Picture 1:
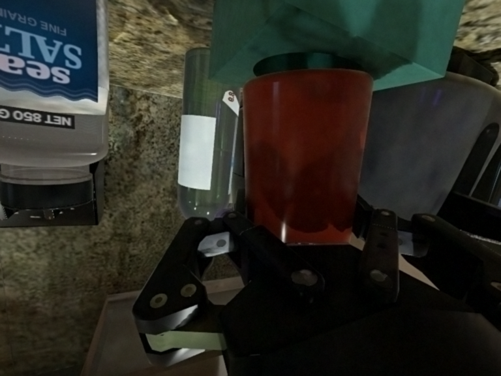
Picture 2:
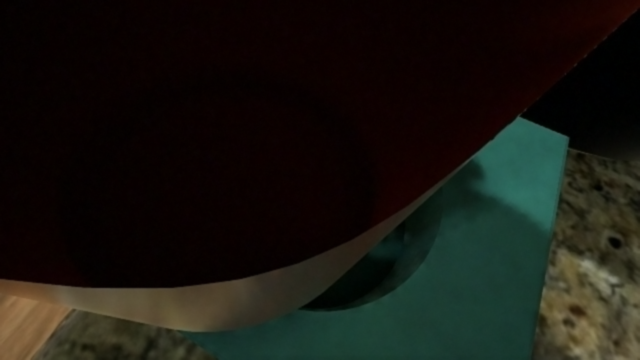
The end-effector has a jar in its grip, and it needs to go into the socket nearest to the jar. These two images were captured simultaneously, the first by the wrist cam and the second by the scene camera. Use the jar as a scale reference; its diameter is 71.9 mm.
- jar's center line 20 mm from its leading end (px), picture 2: (230, 122)
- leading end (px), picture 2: (237, 175)
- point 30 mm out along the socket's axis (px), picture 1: (299, 122)

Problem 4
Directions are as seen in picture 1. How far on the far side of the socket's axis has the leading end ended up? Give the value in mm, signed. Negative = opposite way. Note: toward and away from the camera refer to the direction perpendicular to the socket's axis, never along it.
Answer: -22.9

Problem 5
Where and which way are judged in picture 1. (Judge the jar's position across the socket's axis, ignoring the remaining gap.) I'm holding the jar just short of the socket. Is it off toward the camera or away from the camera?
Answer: It's off toward the camera.

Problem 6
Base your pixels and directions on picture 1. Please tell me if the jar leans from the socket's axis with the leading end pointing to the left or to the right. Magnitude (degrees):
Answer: 6.3 deg left

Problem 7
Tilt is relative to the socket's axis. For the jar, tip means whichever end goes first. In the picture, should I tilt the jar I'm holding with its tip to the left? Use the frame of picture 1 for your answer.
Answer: No
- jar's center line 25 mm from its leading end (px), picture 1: (301, 124)
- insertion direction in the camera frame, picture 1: [0.12, -0.97, -0.19]
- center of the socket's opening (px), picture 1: (306, 76)
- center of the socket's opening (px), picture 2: (322, 177)
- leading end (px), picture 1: (304, 80)

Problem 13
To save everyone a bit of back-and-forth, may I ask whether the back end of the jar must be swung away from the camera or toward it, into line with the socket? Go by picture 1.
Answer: Toward
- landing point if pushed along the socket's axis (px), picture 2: (244, 188)
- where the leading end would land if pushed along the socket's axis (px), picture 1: (306, 62)
